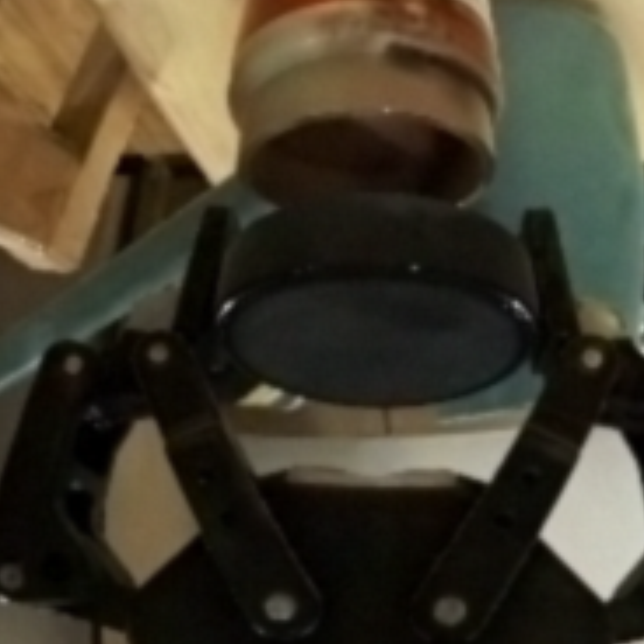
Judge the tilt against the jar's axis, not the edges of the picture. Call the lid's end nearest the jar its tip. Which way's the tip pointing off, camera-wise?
Away from the camera.

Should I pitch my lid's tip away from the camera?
No.

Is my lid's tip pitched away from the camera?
Yes.

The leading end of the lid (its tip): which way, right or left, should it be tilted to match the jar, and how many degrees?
Left, 2.2°

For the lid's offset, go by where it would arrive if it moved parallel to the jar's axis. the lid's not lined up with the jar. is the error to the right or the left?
to the right

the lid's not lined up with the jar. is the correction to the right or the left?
to the left

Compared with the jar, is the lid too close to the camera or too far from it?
Too far
